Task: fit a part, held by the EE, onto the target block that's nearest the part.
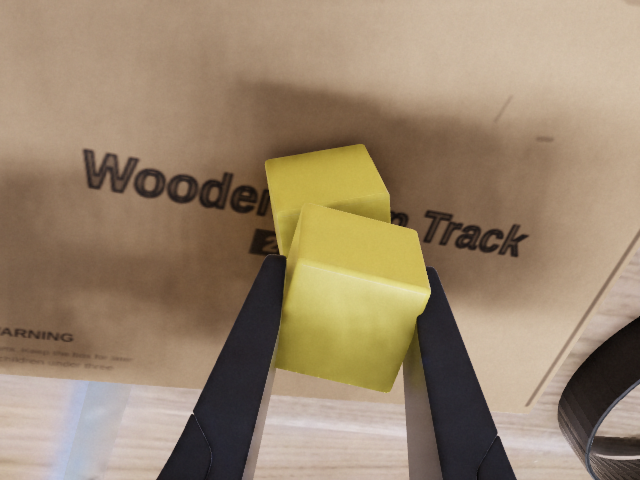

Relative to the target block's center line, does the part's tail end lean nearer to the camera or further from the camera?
Nearer

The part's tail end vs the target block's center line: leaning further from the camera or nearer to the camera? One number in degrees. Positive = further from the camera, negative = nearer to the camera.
-11

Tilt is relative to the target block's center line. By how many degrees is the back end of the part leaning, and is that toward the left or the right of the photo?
9°, toward the left.

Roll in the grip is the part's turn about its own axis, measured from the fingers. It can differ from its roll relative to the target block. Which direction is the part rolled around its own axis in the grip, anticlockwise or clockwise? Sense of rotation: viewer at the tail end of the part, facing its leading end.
Clockwise

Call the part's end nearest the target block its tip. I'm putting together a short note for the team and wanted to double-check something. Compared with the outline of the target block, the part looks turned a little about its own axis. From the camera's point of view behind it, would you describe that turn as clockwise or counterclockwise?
Clockwise

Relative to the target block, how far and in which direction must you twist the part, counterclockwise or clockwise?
Twist it 21° counterclockwise.

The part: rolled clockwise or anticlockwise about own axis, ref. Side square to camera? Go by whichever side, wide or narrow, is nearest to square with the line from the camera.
Clockwise
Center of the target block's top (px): [338, 250]
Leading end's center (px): [344, 264]
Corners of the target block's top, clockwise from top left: [276, 213], [391, 193], [394, 282], [290, 302]
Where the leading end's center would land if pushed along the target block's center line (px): [339, 248]
